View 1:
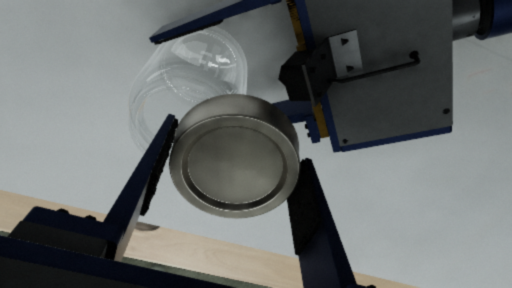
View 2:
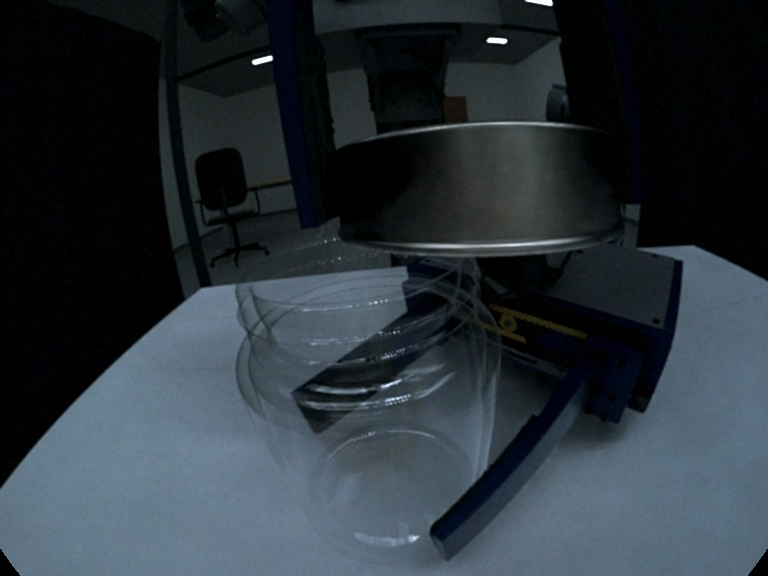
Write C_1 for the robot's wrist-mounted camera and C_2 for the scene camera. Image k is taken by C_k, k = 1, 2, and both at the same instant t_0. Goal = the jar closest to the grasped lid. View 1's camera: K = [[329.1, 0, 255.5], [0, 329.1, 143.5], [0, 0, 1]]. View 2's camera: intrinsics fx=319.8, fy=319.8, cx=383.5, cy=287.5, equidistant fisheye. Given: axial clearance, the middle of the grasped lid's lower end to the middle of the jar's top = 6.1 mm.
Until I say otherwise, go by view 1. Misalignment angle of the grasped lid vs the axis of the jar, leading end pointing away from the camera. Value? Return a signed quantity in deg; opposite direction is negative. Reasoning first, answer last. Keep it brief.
If it were straight, the grasped lid would be seen about 36° from end-on
It's seen about 34° from end-on
Its tail end leans 36 - 34 = 2° nearer to the camera, so its leading end points further from the camera
Final answer: +2
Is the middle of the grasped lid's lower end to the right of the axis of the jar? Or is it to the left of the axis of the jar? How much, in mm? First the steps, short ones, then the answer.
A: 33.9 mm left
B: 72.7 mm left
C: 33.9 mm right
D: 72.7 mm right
Leading end at [236, 150], jar at [180, 132]
Gap along the axis ≈ 6.1 mm
Pushed straight on, it lands at [236, 145]
Its miss has a component of 57.3 px to the right
Scale that way ≈ 1.69 px/mm
Offset = 57.3 / 1.69 = 33.9 mm
Final answer: C
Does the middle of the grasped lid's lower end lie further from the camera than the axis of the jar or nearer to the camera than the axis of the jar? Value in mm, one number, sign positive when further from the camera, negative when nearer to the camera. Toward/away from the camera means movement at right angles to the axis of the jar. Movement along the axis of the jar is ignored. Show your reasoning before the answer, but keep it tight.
View 1: leading end at [236, 150], jar at [180, 132]
View 2: leading end at [480, 218], jar at [353, 255]
Let g be the gap along the axis, d the offset away from view 1's camera, and s the offset to the right in view 1
s ≈ 33.9 mm
In view 1 it looks 0.4 mm out along the axis: 0.56 g + 0.82 d - 0.12 s = 0.4
In view 2 it looks 5.4 mm out along the axis: 0.96 g - 0.27 d = 5.4
Solving: g = 6.0 mm, d = 1.3 mm
Final answer: +1.3
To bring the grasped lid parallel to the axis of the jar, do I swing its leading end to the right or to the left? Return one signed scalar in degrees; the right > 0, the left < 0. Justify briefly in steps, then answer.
Leading end at [236, 150]
20 mm back along its center line: [235, 171]
If it were straight, that would be at [235, 172]
The difference has a component of 0.5 px to the left
At about 1.85 px/mm, that's 0.5 / 1.85 = 0.3 mm
Its tail end leans asin(0.3 / 20) = 1° that way, so its leading end points to the right
Final answer: -1
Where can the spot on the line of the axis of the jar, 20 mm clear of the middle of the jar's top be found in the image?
[174, 152]
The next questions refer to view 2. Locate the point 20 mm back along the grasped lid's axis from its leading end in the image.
[474, 141]
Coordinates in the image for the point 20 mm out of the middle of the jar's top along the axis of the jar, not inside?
[342, 176]
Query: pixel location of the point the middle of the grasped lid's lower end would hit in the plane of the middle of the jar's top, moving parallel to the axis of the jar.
[481, 241]
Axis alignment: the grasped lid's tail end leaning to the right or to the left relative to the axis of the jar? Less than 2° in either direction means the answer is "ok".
ok
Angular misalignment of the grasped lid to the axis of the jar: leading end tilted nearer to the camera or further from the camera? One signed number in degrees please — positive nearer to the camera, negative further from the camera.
+1
